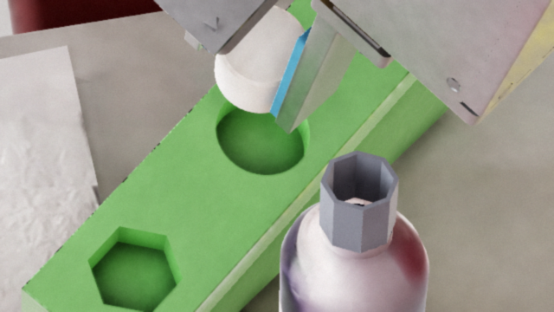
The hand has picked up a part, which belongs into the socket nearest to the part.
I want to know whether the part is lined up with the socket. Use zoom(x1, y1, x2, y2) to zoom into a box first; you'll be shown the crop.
zoom(120, 20, 350, 250)
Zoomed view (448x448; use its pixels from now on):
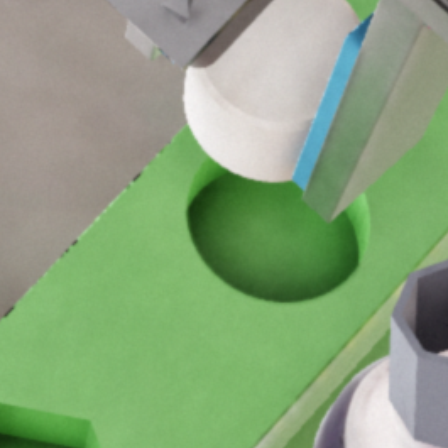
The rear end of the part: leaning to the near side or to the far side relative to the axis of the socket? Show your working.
Leading end at [269, 102]
20 mm back along its center line: [278, 54]
If it were straight, that would be at [283, 46]
The difference has a component of 8.7 px to the near side
At about 5.87 px/mm, that's 8.7 / 5.87 = 1.5 mm
Its rear end leans asin(1.5 / 20) = 4° that way, so its leading end points to the far side
Final answer: near side
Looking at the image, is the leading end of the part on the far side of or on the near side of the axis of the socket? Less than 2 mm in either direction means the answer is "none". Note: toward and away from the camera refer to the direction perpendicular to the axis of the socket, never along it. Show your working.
Leading end at [269, 102], socket at [278, 216]
Gap along the axis ≈ 32.1 mm
Pushed straight in, it lands at [247, 183]
Its miss has a component of 23.5 px to the far side
Scale that way ≈ 5.51 px/mm
Offset = 23.5 / 5.51 = 4.3 mm
Final answer: far side
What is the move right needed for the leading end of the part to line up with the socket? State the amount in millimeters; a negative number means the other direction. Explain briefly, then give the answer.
Leading end at [269, 102], socket at [278, 216]
Gap along the axis ≈ 32.1 mm
Pushed straight in, it lands at [247, 183]
Its miss has a component of 38.5 px left
Scale that way ≈ 6.05 px/mm
Offset = 38.5 / 6.05 = 6.4 mm
Final answer: 6.4
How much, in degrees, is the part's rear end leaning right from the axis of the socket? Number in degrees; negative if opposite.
-1
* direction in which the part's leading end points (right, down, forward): [-0.08, 0.32, 0.94]
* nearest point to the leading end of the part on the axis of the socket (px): [301, 136]
